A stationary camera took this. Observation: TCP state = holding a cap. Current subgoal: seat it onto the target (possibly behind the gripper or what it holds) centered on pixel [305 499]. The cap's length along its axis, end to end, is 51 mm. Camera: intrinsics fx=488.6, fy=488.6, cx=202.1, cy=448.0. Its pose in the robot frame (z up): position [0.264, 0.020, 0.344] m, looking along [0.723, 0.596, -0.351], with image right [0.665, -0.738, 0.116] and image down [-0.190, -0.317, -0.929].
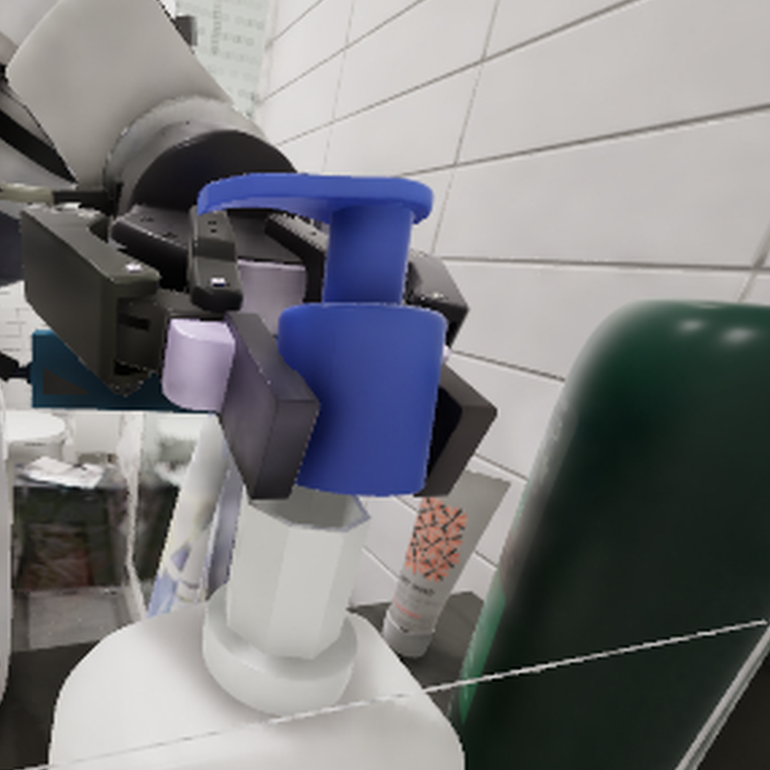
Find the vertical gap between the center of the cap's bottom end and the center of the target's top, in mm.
5 mm
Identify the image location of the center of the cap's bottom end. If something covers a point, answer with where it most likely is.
[341, 474]
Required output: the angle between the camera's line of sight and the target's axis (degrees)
66 degrees
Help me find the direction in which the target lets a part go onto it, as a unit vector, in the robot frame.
[0.00, 0.00, -1.00]
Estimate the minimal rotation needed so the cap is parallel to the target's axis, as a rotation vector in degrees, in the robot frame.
[9, -5, 0]
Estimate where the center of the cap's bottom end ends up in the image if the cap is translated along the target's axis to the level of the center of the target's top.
[335, 496]
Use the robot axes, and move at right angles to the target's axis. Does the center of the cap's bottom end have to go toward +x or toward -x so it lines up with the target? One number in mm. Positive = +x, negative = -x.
-7
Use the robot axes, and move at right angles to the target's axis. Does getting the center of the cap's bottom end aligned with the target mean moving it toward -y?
No
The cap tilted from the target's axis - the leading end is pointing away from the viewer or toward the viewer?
Toward
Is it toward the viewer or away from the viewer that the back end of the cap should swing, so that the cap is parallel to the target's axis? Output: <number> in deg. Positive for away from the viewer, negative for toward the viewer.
-8
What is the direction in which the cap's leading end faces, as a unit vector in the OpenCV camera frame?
[-0.06, 0.98, 0.20]
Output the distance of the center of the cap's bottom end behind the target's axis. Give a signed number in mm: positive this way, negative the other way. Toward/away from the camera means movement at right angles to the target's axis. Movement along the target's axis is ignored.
+5
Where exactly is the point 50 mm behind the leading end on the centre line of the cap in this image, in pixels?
[372, 202]
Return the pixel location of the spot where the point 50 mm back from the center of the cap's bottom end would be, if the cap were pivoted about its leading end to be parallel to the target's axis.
[407, 193]
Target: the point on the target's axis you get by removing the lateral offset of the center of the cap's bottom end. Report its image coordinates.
[310, 477]
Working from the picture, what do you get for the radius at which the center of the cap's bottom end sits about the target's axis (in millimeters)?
7 mm
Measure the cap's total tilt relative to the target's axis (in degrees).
10 degrees
